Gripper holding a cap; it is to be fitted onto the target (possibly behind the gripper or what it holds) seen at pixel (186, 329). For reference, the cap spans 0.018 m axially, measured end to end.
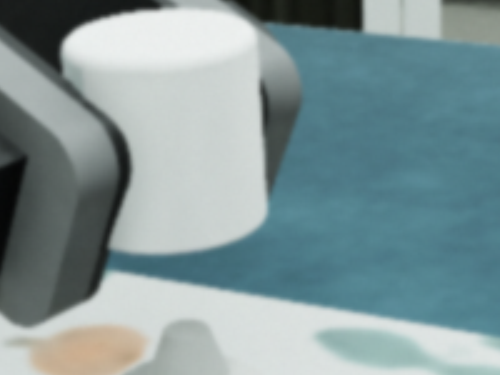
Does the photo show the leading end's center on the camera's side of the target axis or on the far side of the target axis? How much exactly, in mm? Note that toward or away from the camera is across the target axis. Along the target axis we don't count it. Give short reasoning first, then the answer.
Leading end at (172, 219), target at (186, 329)
Gap along the axis ≈ 9.9 mm
Pushed straight on, it lands at (178, 313)
Its miss has a component of 16.4 px away from the camera
Scale that way ≈ 4.59 px/mm
Offset = 16.4 / 4.59 = 3.6 mm
Final answer: Far side, 3.6 mm

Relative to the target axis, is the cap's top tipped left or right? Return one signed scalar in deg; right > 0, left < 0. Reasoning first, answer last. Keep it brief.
Leading end at (172, 219)
10 mm back along its center line: (164, 118)
If it were straight, that would be at (166, 119)
The difference has a component of 1.9 px left
At about 10.83 px/mm, that's 1.9 / 10.83 = 0.2 mm
Its top leans asin(0.2 / 10) = 1° that way, so its leading end points right
Final answer: -1
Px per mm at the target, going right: 10.6
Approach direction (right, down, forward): [0.05, 0.93, 0.37]
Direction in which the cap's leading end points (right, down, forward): [0.06, 0.93, 0.35]
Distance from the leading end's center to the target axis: 3.6 mm
